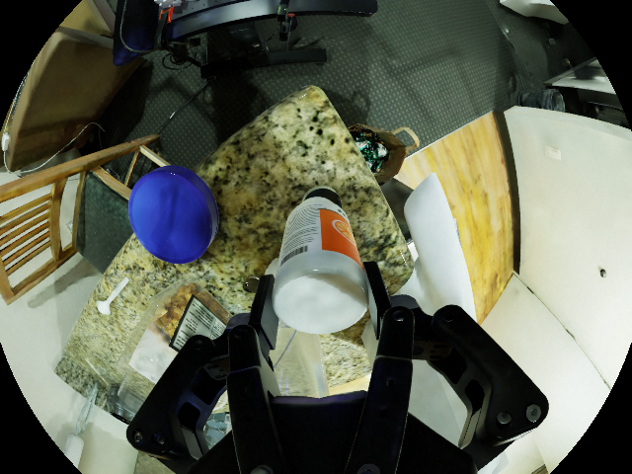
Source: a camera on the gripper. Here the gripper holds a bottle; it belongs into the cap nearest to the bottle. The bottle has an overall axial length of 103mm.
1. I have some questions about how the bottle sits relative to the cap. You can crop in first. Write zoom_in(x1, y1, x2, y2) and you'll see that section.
zoom_in(210, 170, 380, 340)
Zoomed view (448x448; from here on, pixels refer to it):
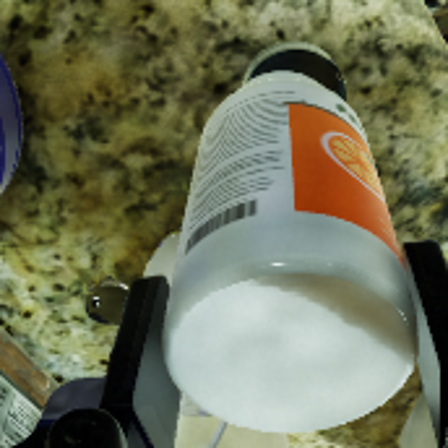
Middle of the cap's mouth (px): (295,99)
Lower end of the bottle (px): (282,123)
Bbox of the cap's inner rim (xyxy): [247, 52, 343, 143]
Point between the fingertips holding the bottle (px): (289,285)
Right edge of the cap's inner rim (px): (342,87)
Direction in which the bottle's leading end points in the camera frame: [-0.01, -0.51, 0.86]
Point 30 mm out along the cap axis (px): (304,130)
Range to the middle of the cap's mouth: 23.1 cm
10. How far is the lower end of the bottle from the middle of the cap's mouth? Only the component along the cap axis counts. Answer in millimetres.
Hard to tell from this far: probably 22 to 46 mm. A closer look would help.
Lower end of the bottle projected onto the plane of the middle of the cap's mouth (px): (275,91)
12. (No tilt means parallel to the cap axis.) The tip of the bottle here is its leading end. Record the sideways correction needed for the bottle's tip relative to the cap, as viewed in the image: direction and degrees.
Left, 4°
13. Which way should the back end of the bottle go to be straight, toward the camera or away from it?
Toward the camera, by 2°.
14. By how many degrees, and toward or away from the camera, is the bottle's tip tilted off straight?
2 degrees, toward the camera.
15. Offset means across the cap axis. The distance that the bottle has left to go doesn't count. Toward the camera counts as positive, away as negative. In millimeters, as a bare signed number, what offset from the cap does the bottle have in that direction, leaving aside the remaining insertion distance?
5.2
